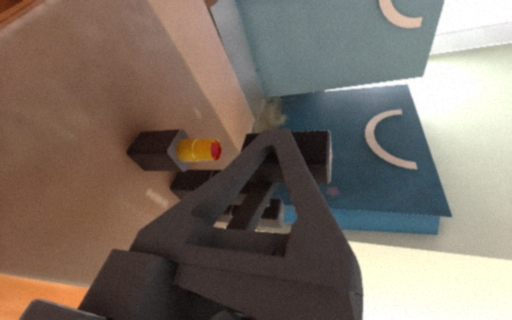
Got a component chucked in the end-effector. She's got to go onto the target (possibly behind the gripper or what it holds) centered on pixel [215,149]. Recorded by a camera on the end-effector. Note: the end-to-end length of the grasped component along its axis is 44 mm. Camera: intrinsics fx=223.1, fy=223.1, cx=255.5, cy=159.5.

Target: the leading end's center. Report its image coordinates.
(248, 157)

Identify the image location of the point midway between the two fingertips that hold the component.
(280, 145)

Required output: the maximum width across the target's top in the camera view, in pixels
22

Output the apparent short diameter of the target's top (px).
11

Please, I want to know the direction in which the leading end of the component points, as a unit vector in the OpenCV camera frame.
[-0.93, -0.01, 0.36]

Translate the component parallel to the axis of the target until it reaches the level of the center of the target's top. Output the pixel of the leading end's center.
(215, 157)

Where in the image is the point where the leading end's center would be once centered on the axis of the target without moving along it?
(248, 148)

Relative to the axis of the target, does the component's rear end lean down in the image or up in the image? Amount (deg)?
1 degree down

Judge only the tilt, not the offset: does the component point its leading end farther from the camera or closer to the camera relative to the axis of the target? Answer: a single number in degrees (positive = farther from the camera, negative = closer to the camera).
0
